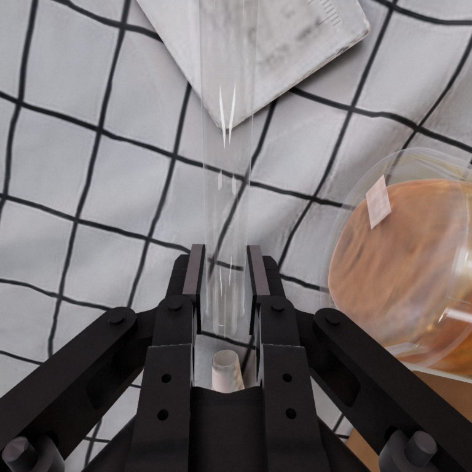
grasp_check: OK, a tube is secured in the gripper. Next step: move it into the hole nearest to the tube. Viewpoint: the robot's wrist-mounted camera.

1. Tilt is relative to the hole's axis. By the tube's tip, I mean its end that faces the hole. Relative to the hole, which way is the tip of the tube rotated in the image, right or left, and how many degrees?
Left, 4.1 degrees
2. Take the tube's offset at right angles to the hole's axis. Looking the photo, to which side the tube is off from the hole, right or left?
Right
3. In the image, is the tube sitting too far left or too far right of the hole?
Right
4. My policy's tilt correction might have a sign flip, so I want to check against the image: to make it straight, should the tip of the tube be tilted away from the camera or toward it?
The tip should be tilted toward the camera.
